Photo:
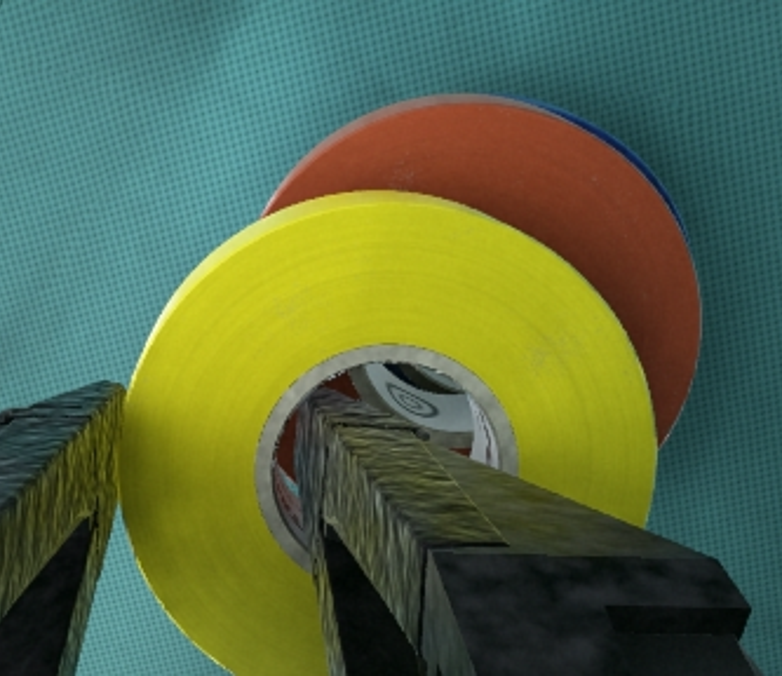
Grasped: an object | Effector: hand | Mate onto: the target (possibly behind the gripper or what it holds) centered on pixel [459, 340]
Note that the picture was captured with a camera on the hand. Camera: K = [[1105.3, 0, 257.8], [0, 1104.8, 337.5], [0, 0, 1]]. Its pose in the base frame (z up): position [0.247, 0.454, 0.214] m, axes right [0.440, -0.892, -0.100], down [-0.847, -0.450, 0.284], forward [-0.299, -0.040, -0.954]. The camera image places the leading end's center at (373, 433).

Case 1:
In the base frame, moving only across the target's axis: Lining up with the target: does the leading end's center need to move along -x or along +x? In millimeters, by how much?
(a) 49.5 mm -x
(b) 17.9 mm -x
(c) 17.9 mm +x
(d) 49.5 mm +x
c
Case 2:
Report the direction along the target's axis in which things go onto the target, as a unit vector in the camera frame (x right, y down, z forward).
[0.10, -0.28, 0.95]
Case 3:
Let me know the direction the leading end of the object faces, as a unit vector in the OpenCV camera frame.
[0.00, -0.21, 0.98]
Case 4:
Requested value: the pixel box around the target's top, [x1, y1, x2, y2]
[228, 101, 702, 551]
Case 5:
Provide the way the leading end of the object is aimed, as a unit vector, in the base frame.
[-0.12, 0.06, -0.99]
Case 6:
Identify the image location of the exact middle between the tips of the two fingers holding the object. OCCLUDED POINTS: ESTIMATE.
(212, 408)
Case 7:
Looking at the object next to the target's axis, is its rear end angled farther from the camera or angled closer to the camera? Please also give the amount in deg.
3.7° closer
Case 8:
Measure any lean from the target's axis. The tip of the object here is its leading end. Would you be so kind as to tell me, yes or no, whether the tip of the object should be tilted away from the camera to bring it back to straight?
No
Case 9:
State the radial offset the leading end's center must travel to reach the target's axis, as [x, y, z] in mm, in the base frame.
[17.9, -6.2, 0.0]
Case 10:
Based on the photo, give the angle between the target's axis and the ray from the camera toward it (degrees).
17.2
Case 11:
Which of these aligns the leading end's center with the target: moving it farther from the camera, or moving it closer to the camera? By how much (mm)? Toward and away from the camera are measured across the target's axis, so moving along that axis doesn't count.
11.3 mm closer
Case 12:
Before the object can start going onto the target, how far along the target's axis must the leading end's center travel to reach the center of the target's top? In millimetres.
8.4 mm
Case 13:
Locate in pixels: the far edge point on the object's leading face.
(401, 654)
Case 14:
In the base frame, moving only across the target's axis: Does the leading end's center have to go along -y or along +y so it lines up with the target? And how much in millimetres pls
6.2 mm -y
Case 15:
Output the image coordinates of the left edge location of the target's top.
(228, 365)
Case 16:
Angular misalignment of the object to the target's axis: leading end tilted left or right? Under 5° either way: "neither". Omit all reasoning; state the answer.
Left
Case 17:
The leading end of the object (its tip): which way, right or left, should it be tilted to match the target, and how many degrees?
Right, 6.4°
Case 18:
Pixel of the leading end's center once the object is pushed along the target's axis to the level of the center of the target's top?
(373, 415)
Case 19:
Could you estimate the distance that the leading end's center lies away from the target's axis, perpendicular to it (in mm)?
19.0
